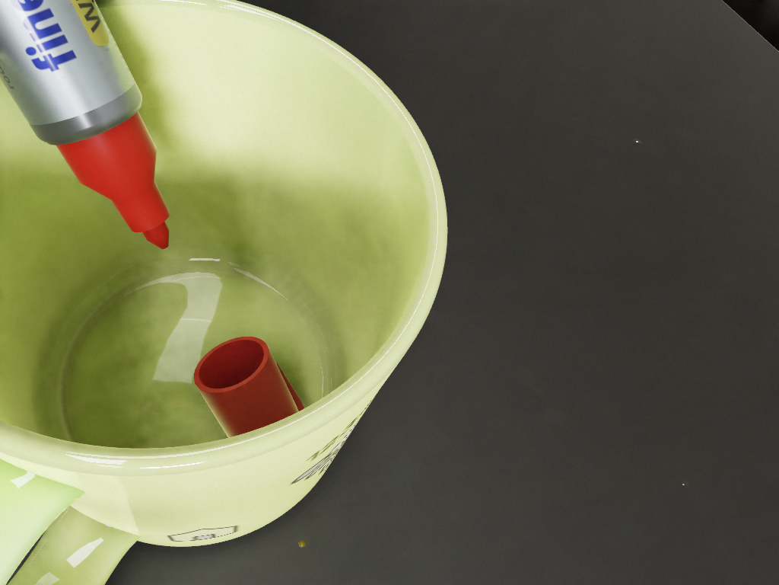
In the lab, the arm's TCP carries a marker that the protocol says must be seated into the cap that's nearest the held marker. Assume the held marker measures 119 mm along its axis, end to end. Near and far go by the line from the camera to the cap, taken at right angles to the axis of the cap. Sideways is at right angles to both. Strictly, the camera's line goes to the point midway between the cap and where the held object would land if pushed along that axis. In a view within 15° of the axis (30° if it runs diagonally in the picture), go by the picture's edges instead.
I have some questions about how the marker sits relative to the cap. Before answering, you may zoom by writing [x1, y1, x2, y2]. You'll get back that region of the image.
[30, 90, 400, 460]
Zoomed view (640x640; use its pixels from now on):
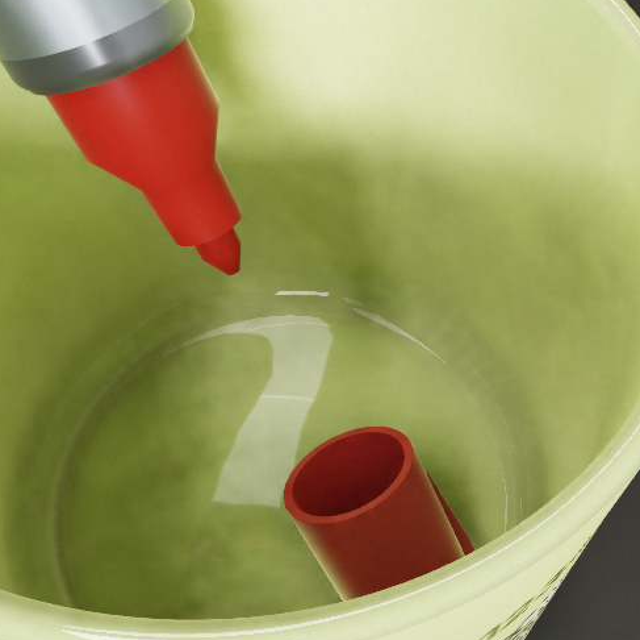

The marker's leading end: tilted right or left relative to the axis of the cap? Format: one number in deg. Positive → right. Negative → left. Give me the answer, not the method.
1

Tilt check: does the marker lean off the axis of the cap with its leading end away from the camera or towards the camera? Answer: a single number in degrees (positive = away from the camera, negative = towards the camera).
1
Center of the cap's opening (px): (348, 472)
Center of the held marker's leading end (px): (234, 273)
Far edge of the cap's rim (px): (332, 442)
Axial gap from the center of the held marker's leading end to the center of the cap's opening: 3.2 cm
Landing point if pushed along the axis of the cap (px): (344, 473)
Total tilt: 1°
